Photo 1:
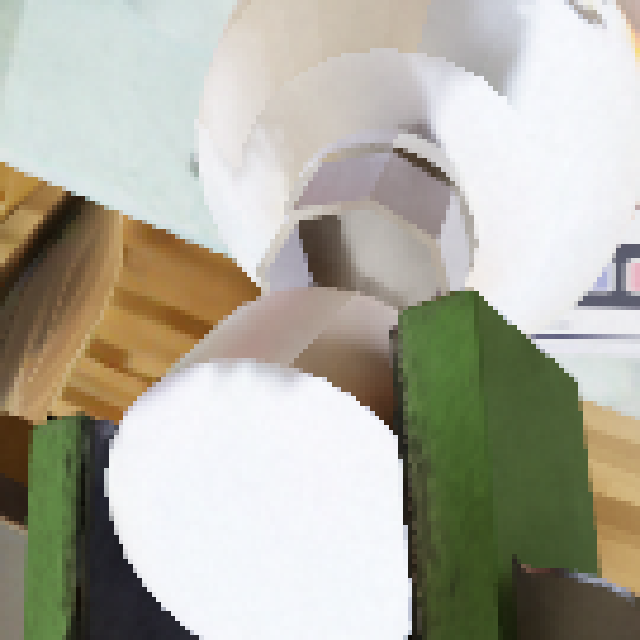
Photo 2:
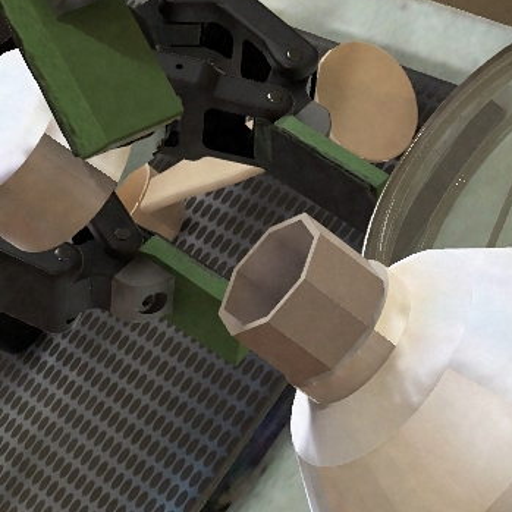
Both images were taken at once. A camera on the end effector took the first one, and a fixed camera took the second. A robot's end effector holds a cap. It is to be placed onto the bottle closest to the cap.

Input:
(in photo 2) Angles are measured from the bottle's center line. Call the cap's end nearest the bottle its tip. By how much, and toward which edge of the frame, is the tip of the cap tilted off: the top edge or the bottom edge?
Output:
1.8° toward the top edge
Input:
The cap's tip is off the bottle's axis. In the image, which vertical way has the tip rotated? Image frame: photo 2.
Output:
Up
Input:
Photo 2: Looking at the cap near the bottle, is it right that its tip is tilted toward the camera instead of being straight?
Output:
No
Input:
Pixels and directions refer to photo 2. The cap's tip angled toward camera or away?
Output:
away
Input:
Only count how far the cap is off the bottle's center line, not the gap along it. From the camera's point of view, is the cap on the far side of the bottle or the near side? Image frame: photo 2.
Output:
The far side
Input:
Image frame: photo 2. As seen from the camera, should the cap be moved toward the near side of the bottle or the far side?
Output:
near
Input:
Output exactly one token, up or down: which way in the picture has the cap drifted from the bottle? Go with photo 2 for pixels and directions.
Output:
down
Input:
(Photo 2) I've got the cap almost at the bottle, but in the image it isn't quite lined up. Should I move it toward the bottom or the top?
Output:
top
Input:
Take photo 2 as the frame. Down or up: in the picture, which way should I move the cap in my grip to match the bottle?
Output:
up
